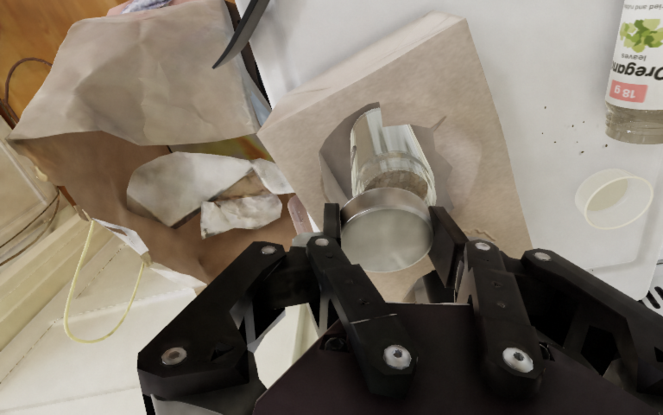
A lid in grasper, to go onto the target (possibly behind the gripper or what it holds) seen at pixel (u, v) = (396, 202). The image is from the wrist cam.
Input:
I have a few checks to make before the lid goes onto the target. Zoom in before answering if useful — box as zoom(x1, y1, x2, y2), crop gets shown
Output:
zoom(280, 130, 460, 310)
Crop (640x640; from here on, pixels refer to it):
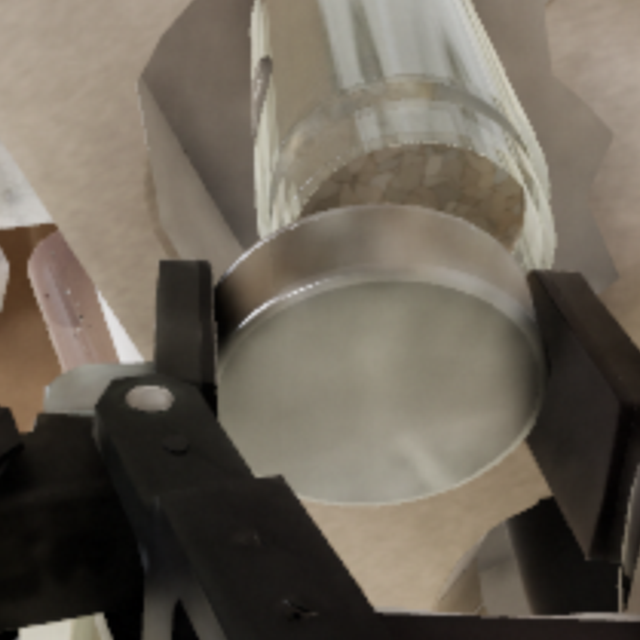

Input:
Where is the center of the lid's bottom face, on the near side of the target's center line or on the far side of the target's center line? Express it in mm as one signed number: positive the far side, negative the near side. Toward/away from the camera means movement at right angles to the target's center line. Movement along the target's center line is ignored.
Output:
4

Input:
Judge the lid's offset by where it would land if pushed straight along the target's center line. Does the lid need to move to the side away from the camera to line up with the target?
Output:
No

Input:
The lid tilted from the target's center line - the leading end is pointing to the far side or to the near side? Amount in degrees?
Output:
near side, 9°

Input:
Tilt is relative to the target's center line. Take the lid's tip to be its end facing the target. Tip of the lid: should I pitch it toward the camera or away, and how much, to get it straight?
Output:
Away, 9°

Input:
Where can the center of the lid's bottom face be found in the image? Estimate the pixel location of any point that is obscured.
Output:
[364, 331]

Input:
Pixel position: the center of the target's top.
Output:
[413, 257]

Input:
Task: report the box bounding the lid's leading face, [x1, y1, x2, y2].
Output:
[201, 202, 531, 441]

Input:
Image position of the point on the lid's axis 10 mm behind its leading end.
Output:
[373, 384]

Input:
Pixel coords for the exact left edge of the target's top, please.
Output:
[276, 285]

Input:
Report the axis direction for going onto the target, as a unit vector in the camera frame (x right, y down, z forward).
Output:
[0.03, -0.53, 0.85]

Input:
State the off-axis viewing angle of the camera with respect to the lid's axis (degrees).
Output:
44°

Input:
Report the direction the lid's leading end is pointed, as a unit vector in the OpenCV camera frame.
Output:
[-0.01, -0.66, 0.76]

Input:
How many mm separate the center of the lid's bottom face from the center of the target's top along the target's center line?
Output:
9 mm

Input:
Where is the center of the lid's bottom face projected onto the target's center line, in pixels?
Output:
[422, 292]

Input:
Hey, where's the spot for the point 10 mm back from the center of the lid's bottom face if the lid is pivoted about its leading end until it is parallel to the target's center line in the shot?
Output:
[372, 375]

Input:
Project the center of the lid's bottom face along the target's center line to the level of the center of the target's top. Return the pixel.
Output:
[359, 295]

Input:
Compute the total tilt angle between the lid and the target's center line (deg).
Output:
9°
